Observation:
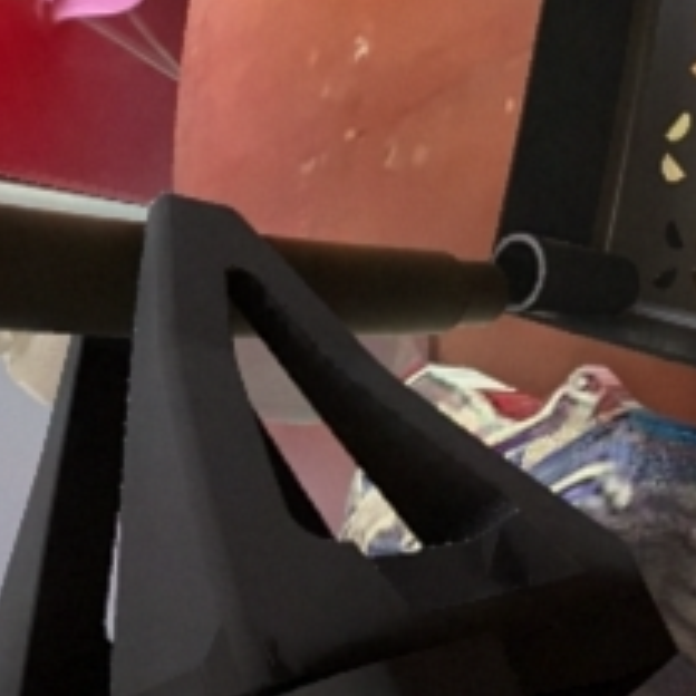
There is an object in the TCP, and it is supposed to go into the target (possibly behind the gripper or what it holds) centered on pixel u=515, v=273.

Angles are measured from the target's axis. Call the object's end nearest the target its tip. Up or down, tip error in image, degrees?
Up 4°
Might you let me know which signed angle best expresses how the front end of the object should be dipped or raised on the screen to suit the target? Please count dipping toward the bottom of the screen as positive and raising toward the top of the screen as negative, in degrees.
+4°
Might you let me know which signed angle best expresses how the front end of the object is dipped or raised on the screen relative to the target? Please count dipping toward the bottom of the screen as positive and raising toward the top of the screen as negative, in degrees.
-4°
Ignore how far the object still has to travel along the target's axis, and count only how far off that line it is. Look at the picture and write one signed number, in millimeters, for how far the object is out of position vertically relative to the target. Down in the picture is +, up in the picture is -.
+5.0 mm
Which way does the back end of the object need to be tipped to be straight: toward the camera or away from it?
The back end needs to be tipped away from the camera.
